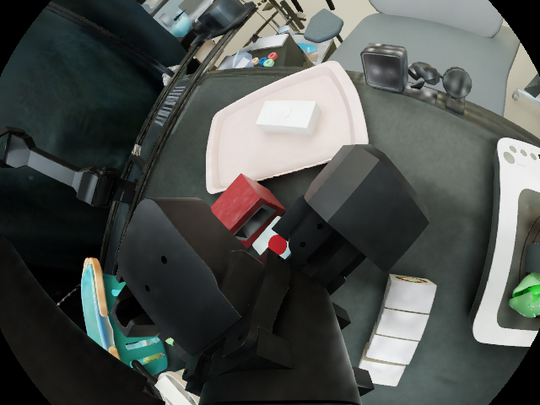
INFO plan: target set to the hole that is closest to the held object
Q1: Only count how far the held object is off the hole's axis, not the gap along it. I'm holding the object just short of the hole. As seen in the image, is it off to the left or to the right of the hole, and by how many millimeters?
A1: To the right, 8 mm
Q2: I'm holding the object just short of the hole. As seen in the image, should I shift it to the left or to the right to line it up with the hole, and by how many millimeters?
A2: To the left, 8 mm
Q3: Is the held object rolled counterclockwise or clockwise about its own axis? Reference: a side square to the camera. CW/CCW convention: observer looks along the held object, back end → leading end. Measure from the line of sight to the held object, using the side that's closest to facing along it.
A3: counterclockwise
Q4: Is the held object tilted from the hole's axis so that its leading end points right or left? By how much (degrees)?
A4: 5.3 degrees left
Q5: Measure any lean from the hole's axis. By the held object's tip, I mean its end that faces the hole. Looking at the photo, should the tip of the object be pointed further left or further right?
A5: It should be pointed further right.
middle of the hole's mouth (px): (253, 224)
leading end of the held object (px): (269, 231)
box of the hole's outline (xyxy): [233, 207, 273, 238]
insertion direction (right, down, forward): [-0.54, -0.67, 0.50]
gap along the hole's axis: 17 mm
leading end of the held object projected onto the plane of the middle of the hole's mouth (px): (260, 218)
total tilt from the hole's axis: 5.3 degrees
